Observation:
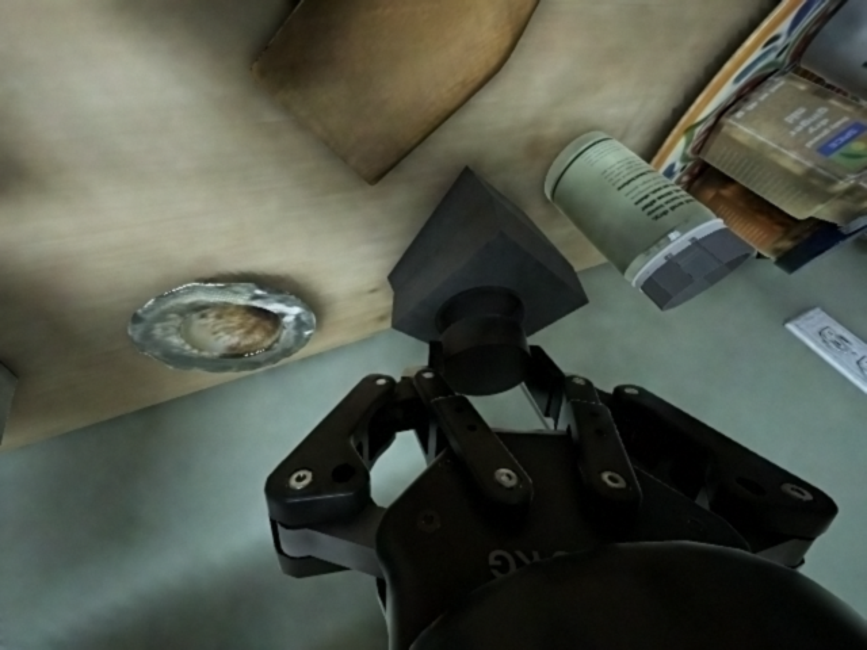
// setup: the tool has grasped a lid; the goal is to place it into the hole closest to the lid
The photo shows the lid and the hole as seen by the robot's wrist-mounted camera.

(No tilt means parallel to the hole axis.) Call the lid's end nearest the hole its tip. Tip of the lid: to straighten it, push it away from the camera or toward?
Toward

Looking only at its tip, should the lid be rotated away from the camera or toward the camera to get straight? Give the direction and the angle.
Toward the camera, 4.8°

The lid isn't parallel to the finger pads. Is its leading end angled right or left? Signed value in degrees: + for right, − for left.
-2.1

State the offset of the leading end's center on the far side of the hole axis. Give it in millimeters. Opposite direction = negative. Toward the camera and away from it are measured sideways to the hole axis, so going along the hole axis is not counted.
-1

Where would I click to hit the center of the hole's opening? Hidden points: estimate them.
(481, 319)

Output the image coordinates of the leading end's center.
(480, 344)

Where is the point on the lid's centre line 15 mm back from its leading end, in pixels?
(484, 365)

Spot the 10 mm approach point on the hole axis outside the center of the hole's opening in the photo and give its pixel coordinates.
(483, 332)

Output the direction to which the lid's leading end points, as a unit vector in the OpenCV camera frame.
[-0.03, -0.73, 0.68]

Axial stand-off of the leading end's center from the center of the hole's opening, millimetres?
18 mm

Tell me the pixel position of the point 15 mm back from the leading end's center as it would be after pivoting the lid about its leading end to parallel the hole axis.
(484, 367)

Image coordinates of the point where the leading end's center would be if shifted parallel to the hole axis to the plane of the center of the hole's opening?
(477, 319)
